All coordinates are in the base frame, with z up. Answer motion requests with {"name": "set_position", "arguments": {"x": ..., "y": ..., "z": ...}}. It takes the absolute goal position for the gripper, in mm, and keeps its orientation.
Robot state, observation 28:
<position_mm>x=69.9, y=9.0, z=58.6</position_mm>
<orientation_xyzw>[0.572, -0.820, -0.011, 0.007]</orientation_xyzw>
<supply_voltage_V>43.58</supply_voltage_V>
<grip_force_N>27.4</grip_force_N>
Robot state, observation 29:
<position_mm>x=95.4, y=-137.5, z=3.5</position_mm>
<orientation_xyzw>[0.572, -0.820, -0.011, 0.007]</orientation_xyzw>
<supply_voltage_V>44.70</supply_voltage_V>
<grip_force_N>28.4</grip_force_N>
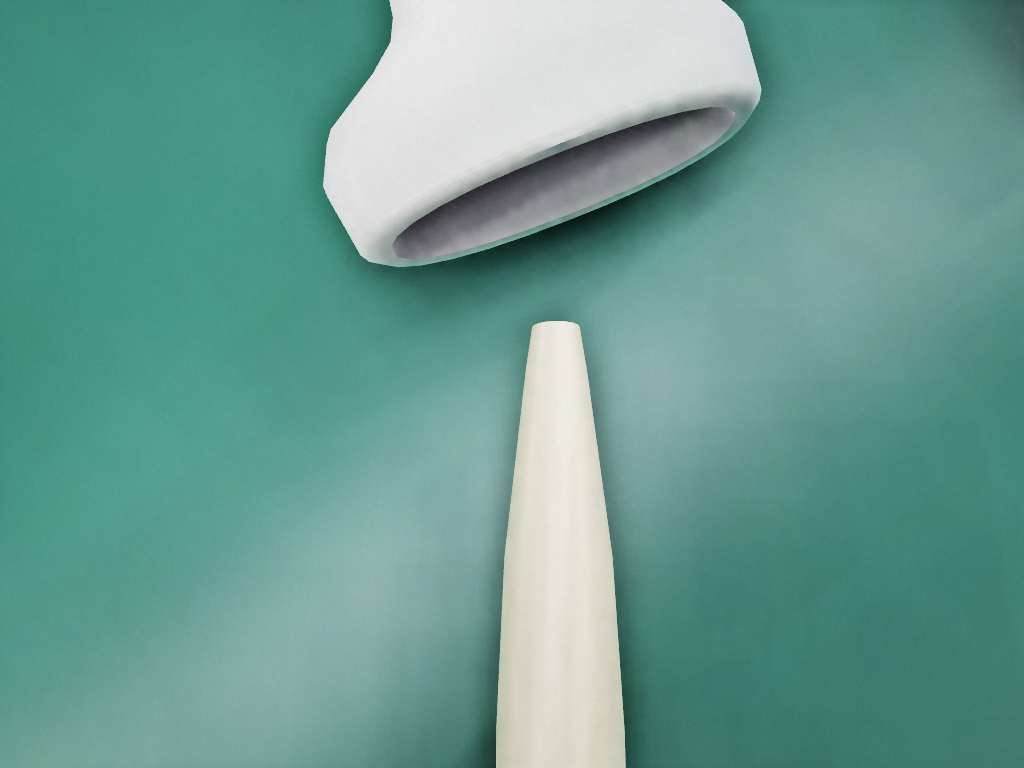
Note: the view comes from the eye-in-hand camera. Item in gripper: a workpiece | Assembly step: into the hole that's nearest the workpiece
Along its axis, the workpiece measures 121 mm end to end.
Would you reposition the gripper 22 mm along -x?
{"name": "set_position", "arguments": {"x": 73.4, "y": -137.5, "z": 3.5}}
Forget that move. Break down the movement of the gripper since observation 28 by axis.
x=25.5, y=-146.5, z=-55.1
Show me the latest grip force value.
28.4 N
